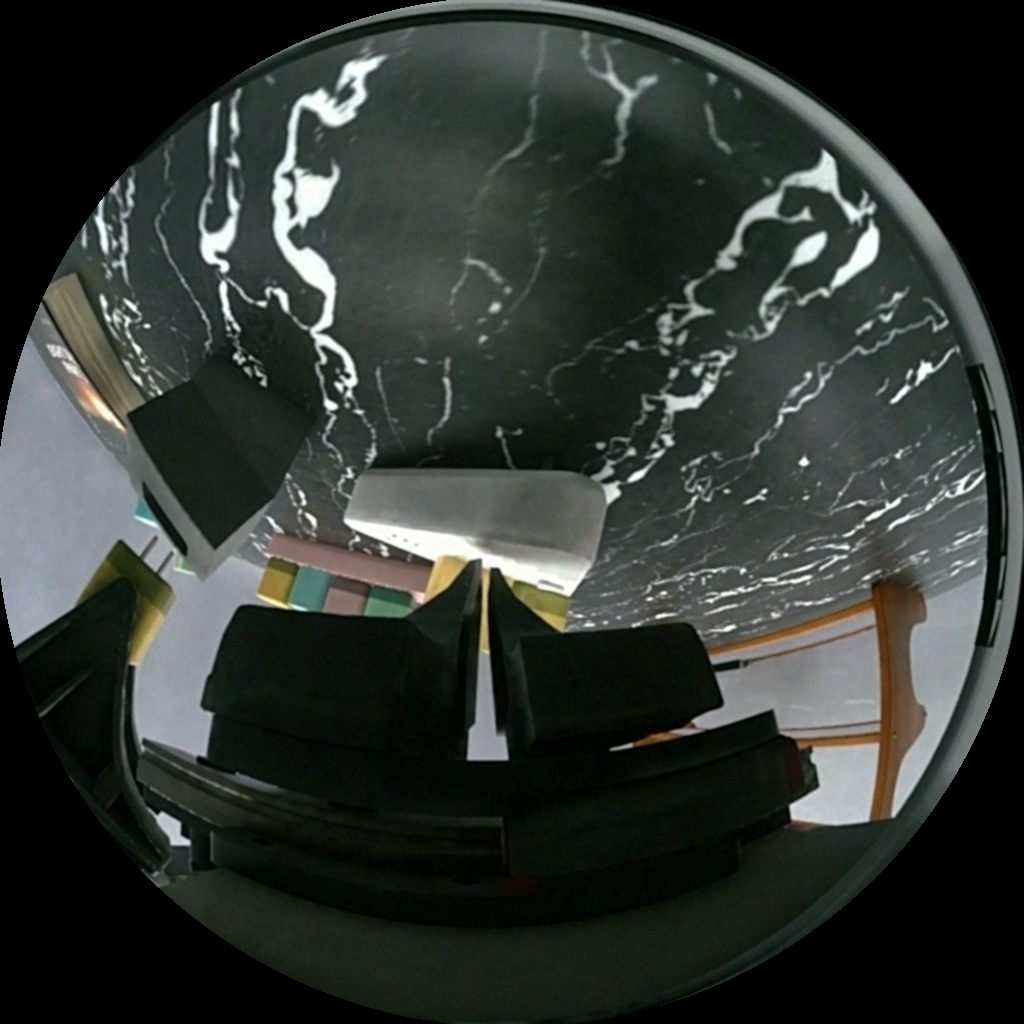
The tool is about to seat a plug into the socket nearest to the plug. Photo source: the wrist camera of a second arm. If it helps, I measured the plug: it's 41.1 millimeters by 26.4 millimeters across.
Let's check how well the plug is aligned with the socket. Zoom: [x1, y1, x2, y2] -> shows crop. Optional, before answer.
[50, 450, 260, 660]
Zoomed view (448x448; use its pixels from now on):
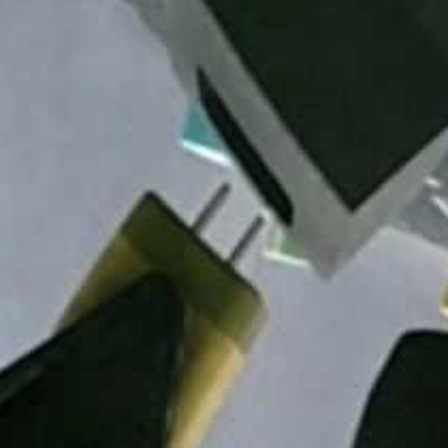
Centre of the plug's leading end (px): (246, 201)
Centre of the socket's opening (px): (241, 150)
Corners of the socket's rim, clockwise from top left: (195, 55), (295, 202), (291, 234), (198, 104)
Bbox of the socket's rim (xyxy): [195, 55, 295, 234]
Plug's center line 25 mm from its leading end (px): (190, 280)
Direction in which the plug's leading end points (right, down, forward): [0.19, -0.69, 0.69]
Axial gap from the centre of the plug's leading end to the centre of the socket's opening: 4 mm
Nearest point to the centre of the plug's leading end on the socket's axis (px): (229, 161)
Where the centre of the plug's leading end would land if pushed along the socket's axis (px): (257, 190)
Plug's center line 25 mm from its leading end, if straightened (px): (178, 267)
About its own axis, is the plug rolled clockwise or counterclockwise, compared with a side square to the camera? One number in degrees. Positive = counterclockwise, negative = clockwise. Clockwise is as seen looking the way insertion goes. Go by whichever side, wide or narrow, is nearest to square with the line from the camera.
17
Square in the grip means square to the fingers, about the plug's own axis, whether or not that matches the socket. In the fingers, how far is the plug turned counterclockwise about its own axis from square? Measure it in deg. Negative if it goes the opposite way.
8
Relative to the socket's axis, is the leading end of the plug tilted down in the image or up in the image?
Up
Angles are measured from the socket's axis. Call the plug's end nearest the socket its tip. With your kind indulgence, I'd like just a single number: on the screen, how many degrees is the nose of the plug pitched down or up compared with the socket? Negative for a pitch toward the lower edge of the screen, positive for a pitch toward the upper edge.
+10°
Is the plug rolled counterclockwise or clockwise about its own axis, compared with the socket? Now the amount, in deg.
Counterclockwise, 6°
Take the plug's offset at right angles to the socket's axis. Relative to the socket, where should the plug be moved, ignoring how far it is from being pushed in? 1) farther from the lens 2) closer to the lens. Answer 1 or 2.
2
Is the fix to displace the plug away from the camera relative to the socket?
No
